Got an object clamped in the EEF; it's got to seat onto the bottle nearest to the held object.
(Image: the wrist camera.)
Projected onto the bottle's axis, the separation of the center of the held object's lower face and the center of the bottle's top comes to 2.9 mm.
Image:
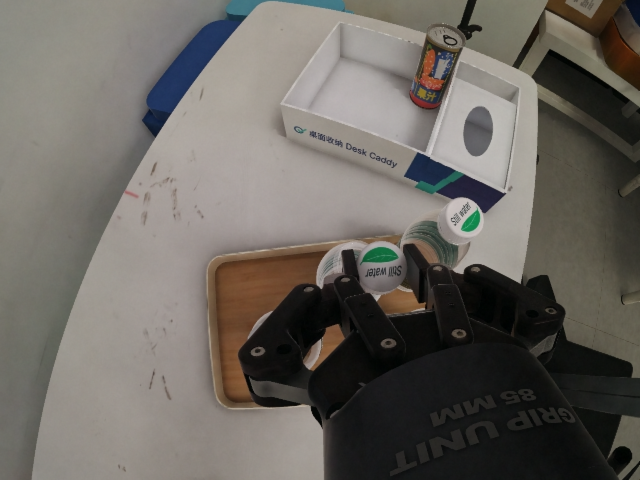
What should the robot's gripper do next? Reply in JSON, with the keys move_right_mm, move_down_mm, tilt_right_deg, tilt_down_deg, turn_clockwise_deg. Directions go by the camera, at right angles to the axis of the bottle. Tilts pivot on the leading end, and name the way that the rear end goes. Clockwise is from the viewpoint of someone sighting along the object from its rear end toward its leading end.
{"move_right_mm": -13.6, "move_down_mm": -8.3, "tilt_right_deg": 2, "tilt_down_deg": -2, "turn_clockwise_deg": 0}
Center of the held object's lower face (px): (379, 270)
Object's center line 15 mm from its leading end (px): (381, 266)
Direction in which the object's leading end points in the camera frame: [0.06, 0.25, 0.97]
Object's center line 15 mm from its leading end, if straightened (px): (382, 265)
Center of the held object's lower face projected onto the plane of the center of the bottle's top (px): (378, 270)
